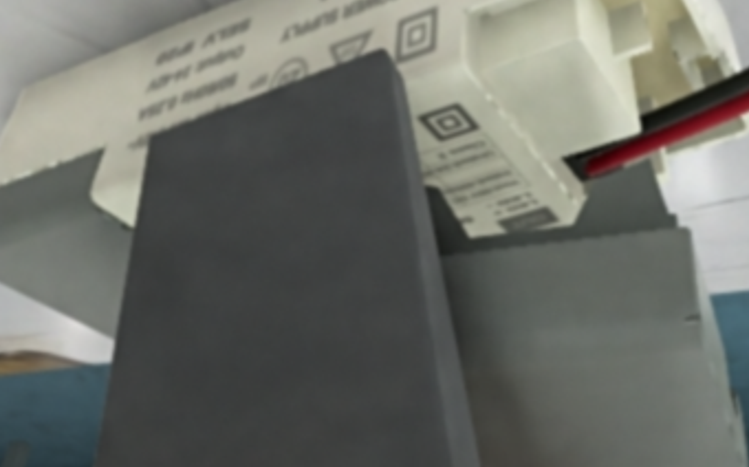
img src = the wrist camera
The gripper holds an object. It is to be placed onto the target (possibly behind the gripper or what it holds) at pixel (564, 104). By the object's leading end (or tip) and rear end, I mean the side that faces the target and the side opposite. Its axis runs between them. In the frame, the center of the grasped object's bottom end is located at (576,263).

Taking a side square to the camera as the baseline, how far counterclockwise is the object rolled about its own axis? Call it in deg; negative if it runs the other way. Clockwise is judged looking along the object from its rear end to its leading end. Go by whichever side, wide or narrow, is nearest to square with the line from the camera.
13

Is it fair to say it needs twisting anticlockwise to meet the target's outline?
Yes

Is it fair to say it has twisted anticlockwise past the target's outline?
No

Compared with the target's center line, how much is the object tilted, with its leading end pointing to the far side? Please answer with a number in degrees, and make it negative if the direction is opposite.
0

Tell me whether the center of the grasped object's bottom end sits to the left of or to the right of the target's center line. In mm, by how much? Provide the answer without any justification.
0 mm

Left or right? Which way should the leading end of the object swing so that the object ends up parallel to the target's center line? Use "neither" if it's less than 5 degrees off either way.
neither

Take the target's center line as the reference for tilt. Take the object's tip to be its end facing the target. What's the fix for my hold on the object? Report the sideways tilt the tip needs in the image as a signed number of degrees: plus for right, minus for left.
-4°

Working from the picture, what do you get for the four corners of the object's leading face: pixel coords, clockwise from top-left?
(415,184), (651,151), (704,326), (521,344)

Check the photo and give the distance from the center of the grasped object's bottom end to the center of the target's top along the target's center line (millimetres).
20 mm

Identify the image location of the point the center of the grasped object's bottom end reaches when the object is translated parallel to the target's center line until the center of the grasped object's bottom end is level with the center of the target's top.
(562,107)

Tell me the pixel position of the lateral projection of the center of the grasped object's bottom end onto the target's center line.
(578,260)

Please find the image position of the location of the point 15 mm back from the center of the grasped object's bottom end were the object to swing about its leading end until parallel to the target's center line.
(589,413)
